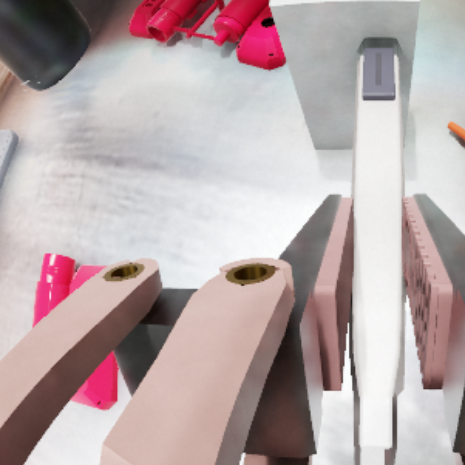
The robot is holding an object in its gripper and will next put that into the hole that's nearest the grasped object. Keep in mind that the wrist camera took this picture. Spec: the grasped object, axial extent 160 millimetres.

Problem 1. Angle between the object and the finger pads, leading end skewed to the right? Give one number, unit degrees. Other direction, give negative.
1

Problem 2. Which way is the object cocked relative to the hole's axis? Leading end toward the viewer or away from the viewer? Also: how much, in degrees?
8 degrees away

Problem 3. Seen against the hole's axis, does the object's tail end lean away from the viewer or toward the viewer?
toward

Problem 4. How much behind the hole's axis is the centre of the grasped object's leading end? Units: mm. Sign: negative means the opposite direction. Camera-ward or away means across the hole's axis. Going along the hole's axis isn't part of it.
0.3

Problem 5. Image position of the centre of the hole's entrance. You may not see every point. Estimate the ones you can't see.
(379, 46)

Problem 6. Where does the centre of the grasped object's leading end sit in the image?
(378, 55)

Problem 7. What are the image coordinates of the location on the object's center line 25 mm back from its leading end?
(377, 97)

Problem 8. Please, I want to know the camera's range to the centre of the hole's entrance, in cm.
16.7 cm

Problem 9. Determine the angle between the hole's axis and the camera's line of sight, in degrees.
46

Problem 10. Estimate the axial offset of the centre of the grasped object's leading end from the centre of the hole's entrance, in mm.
4.8

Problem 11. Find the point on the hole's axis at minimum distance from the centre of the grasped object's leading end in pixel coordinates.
(379, 55)

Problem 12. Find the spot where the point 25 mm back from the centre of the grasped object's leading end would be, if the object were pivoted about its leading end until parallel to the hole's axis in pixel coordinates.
(377, 103)

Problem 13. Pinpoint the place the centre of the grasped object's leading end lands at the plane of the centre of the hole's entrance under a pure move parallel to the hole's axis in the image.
(378, 47)

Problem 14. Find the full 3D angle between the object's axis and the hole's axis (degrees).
8
